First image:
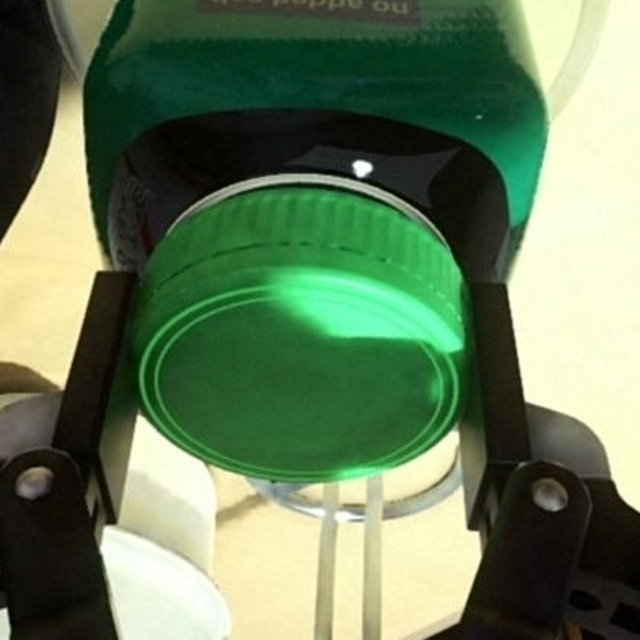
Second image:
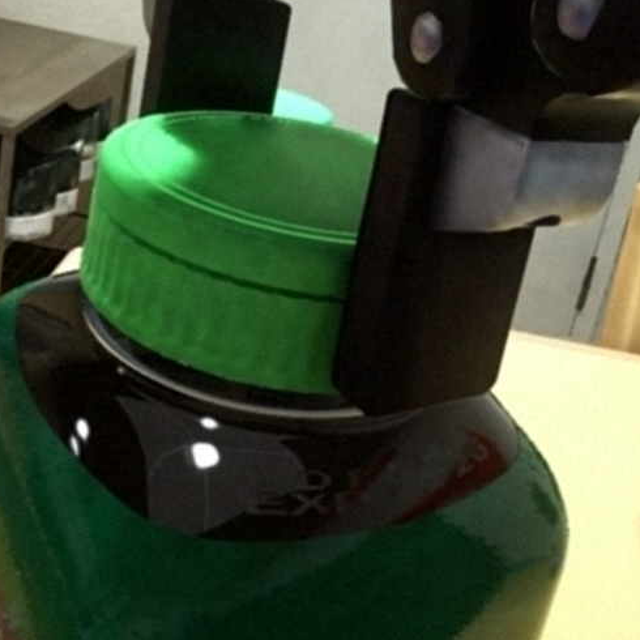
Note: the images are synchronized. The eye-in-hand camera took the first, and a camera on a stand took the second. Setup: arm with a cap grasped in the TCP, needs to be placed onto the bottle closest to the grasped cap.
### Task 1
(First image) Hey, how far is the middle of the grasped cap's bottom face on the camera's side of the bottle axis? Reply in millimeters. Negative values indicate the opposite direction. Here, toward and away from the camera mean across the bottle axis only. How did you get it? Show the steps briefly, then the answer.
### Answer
The first image: leading end at (304, 311), bottle at (305, 300)
The second image: leading end at (284, 285), bottle at (276, 295)
Let g be the gap along the axis, d the offset away from the first image's camera, and s the offset to the right in the first image
s ≈ -0.1 mm
In the first image it looks 1.9 mm out along the axis: 0.73 g + 0.68 d = 1.9
In the second image it looks 0.9 mm across the axis (right is positive): 0.83 d - 0.55 s = 0.9
Solving: g = 1.7 mm, d = 1.0 mm
=> -1.0
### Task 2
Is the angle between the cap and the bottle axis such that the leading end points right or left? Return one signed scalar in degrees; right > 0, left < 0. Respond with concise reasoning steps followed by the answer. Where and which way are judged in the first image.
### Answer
Leading end at (304, 311)
10 mm back along its center line: (301, 353)
If it were straight, that would be at (301, 353)
The difference has a component of 0.0 px right
At about 5.77 px/mm, that's 0.0 / 5.77 = 0.0 mm
Its tail end leans asin(0.0 / 10) = 0° that way
=> 0
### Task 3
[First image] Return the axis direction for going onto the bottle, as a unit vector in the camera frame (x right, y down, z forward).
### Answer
[0.02, -0.69, 0.73]
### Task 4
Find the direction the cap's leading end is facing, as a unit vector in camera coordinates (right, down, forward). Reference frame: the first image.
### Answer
[0.02, -0.69, 0.73]
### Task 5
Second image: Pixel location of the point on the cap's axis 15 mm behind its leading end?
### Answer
(303, 192)
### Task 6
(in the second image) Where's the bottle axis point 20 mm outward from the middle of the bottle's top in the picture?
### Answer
(301, 170)
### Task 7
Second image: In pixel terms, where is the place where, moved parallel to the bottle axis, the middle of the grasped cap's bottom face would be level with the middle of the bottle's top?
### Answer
(282, 295)
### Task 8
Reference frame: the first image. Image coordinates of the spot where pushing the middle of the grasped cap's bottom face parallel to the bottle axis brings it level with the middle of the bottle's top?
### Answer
(304, 304)
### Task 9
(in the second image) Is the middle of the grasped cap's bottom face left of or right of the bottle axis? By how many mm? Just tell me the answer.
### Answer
right, 0.9 mm
